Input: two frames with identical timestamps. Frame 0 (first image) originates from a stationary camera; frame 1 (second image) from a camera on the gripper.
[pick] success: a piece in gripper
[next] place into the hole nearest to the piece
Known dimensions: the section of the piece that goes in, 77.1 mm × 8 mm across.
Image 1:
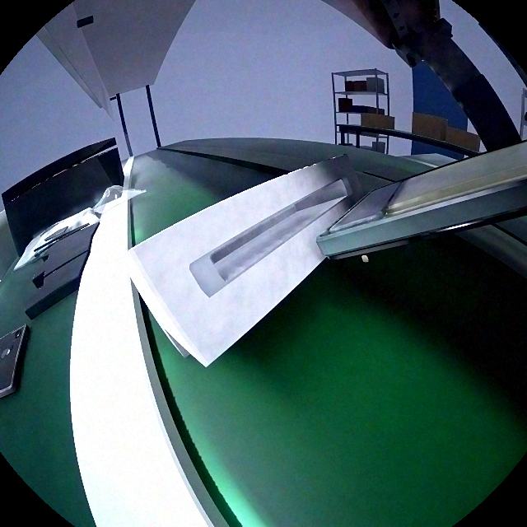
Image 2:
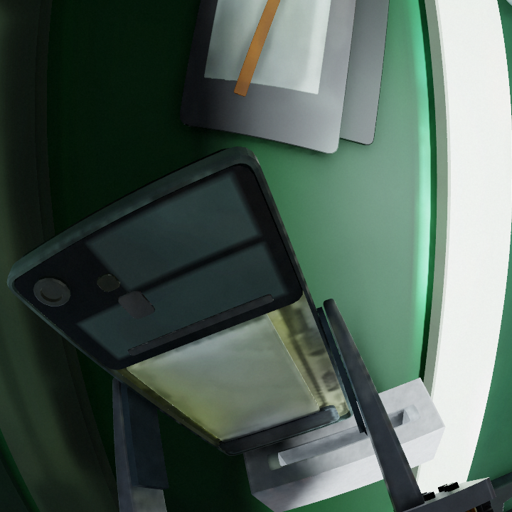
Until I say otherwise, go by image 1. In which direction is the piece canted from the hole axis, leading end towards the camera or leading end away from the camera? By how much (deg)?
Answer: Towards, 4°

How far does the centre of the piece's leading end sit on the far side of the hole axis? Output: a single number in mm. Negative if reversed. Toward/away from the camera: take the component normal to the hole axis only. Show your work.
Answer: Image 1: leading end at (353, 216), hole at (301, 214)
Image 2: leading end at (289, 432), hole at (344, 438)
Let g be the gap along the axis, d the offset away from image 1's camera, and s the offset downward in image 1
s ≈ 6.3 mm
In image 1 it looks 22.8 mm out along the axis: 0.76 g + 0.65 d - 0.03 s = 22.8
In image 2 it looks -29.8 mm across the axis (right is positive): -0.99 d + 0.12 s = -29.8
Solving: g = 3.9 mm, d = 30.9 mm
So: 30.9

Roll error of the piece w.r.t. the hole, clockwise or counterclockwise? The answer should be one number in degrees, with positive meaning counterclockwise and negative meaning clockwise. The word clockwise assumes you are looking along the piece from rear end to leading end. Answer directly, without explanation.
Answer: -1

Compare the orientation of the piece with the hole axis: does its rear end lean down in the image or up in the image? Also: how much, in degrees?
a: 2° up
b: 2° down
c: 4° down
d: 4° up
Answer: d
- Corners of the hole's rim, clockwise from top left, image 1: (208, 255), (341, 178), (348, 195), (224, 283)
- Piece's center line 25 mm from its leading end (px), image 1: (403, 199)
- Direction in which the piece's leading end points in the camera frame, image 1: [-0.62, 0.16, 0.77]
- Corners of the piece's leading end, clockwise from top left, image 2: (229, 444), (348, 405), (352, 417), (231, 456)
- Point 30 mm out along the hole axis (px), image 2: (338, 416)
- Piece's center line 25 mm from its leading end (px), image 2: (276, 418)
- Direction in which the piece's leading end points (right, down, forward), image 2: [0.30, 0.56, 0.78]
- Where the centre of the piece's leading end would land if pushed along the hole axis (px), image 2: (290, 435)
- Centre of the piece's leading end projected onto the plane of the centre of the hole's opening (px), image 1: (346, 217)

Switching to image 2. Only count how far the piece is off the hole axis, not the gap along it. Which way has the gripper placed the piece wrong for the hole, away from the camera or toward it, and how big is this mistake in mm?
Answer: Away from the camera, 14.9 mm.

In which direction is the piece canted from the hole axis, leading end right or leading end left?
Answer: Right
